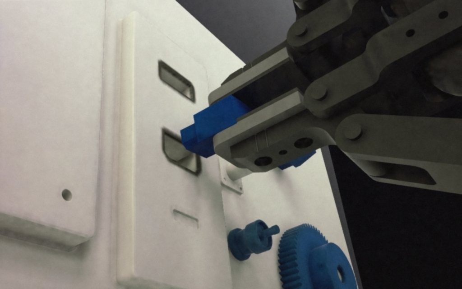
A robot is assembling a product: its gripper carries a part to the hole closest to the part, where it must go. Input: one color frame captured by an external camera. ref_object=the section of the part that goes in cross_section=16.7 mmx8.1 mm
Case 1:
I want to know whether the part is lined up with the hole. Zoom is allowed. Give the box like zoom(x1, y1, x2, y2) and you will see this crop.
zoom(160, 100, 260, 200)
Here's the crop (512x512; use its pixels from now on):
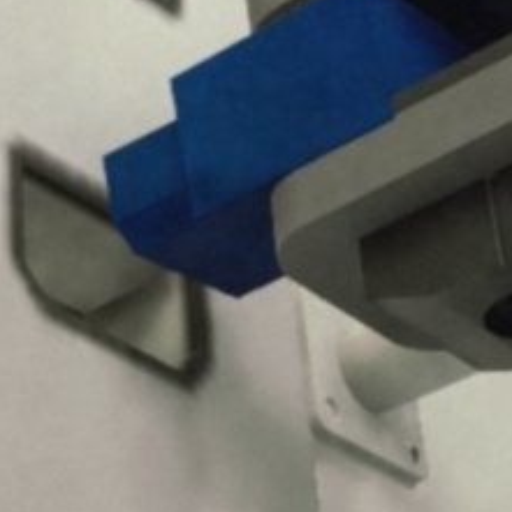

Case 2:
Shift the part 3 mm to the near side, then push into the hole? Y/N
No. Roll the part 7° clockwise, as seen from its tail end. Then make that move, and push it straight in.

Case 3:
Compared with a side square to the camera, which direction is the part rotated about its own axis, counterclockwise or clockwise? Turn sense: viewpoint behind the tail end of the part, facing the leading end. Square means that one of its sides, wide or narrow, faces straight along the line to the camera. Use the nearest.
clockwise

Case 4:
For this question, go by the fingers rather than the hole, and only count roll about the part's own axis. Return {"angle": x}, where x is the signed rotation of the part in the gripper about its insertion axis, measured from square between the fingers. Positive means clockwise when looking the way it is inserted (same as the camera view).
{"angle": -7}
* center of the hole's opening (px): (114, 273)
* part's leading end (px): (178, 233)
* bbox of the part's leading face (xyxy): [103, 159, 247, 296]
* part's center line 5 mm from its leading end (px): (229, 207)
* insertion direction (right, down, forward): [-0.80, 0.40, 0.44]
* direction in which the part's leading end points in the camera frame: [-0.81, 0.40, 0.44]
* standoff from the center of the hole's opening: 5 mm
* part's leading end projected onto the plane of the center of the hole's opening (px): (131, 258)
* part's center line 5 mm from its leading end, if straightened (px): (229, 206)
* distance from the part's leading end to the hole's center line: 3 mm
